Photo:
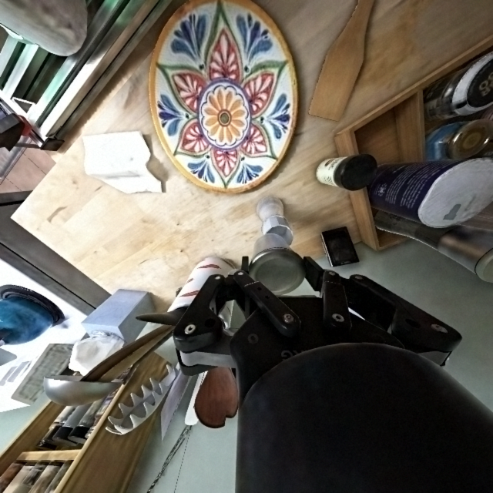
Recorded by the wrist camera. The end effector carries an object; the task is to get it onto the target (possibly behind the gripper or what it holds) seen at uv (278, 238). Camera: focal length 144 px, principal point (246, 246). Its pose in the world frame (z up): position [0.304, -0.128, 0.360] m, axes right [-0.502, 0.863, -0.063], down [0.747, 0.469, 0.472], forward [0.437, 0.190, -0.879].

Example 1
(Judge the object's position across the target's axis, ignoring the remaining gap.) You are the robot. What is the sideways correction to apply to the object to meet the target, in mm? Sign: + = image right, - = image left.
+16 mm
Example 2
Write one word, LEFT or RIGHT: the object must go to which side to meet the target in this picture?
RIGHT
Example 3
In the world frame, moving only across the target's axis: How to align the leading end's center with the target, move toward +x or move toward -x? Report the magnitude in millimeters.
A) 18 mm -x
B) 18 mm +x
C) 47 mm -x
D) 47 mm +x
A
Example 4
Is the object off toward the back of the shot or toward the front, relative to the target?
Toward the back
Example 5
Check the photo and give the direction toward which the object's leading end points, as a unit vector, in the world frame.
[0.02, -0.04, -1.00]
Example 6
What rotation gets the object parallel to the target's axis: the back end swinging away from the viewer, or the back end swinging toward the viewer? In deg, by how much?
toward, 1°
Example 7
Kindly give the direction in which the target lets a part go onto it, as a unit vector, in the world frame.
[0.00, 0.00, -1.00]
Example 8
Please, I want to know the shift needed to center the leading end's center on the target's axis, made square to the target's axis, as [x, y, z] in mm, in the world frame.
[-18.4, 3.4, 0.0]
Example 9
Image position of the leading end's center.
(269, 248)
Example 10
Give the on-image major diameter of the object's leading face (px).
33 px
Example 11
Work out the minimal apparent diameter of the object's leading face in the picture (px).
28 px
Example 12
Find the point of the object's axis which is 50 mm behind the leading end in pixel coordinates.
(274, 268)
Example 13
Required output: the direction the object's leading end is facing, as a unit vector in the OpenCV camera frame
[0.02, -0.48, 0.88]
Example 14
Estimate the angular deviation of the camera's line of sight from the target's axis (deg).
26°
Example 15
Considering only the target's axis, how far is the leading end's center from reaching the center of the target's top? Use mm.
Hard to tell from this far: about 0 to 19 mm. A closer look would settle it.
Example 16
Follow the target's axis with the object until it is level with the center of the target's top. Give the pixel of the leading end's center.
(269, 246)
